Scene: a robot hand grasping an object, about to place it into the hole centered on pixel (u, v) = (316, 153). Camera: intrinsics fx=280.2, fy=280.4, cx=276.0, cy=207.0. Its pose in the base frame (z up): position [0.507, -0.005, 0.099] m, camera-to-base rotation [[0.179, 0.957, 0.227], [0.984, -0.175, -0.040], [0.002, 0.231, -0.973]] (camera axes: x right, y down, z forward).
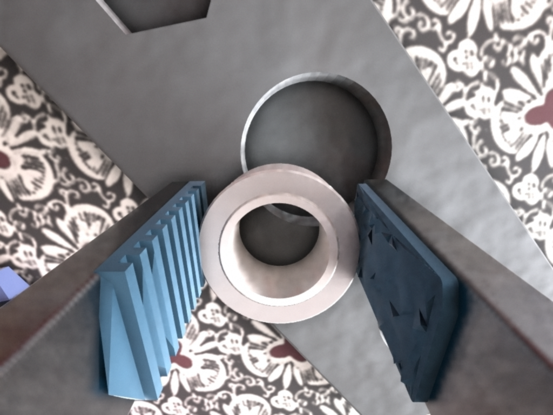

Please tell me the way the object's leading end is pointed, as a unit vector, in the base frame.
[0.00, 0.02, -1.00]
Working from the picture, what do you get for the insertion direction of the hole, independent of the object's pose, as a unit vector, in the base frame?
[0.00, 0.00, -1.00]
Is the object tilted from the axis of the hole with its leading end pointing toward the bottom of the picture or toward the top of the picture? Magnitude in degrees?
0°
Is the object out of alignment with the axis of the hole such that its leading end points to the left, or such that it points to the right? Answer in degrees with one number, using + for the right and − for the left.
1
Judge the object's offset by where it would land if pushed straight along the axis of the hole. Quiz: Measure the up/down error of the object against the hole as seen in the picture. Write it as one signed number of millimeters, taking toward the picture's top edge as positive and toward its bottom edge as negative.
-22 mm
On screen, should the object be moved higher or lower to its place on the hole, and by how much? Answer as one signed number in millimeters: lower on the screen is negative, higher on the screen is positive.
+22 mm
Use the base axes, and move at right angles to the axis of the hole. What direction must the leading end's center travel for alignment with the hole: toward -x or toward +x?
-x
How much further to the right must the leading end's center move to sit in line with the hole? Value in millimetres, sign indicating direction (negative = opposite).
11
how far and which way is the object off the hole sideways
11 mm left
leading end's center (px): (279,228)
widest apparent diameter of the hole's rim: 155 px
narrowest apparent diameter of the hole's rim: 149 px
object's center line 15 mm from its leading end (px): (278,246)
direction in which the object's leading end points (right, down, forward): [0.02, -0.23, 0.97]
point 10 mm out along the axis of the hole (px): (321,155)
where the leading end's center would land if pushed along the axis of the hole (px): (279,228)
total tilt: 1°
